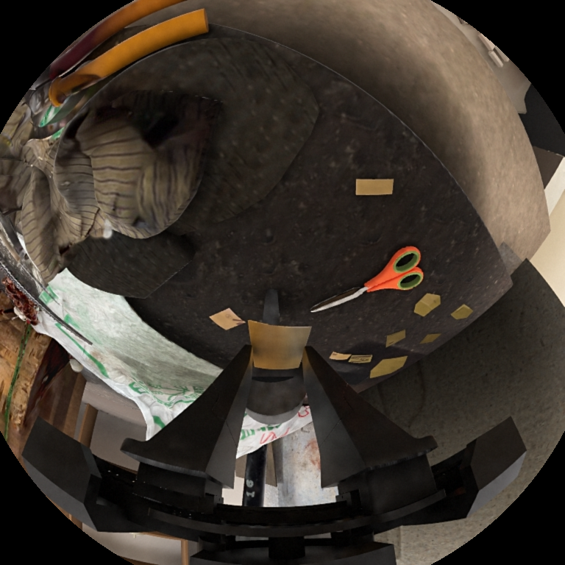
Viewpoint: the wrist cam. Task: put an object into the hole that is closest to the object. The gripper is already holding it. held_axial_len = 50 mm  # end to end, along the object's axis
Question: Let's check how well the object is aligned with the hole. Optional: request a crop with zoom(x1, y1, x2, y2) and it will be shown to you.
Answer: zoom(210, 270, 330, 390)
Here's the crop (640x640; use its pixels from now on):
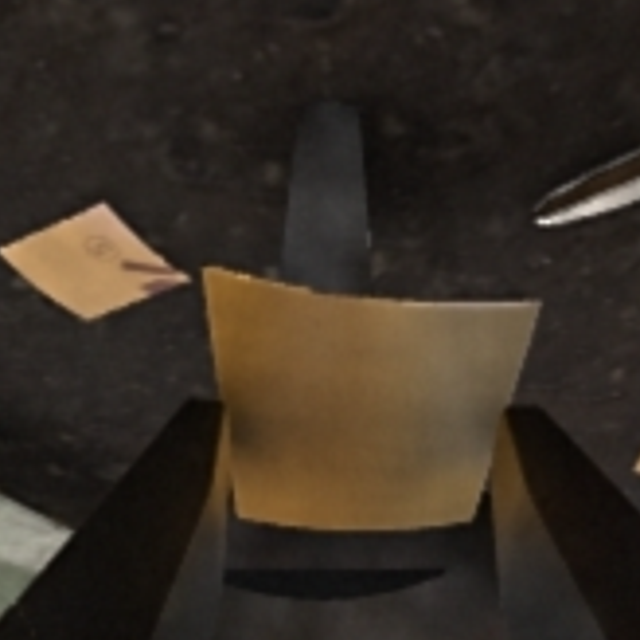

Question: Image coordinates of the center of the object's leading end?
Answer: (355, 526)

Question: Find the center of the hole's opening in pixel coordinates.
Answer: (321, 584)

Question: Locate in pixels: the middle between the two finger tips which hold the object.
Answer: (373, 424)

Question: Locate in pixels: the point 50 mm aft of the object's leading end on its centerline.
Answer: (351, 276)

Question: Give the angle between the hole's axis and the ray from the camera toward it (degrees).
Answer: 21 deg

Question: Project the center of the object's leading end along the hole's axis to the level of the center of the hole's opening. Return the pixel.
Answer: (356, 556)

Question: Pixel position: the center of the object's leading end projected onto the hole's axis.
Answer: (318, 556)

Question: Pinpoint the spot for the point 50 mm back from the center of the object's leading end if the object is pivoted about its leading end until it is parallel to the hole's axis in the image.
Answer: (348, 276)

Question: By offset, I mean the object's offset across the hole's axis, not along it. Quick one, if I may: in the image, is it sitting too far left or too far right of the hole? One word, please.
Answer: right

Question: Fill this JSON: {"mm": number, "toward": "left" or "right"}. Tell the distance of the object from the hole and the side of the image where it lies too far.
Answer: {"mm": 5, "toward": "right"}

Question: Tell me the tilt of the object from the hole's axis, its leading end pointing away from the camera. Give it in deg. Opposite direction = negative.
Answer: 0

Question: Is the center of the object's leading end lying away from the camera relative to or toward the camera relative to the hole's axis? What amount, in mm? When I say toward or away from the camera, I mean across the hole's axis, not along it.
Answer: Away, 4 mm
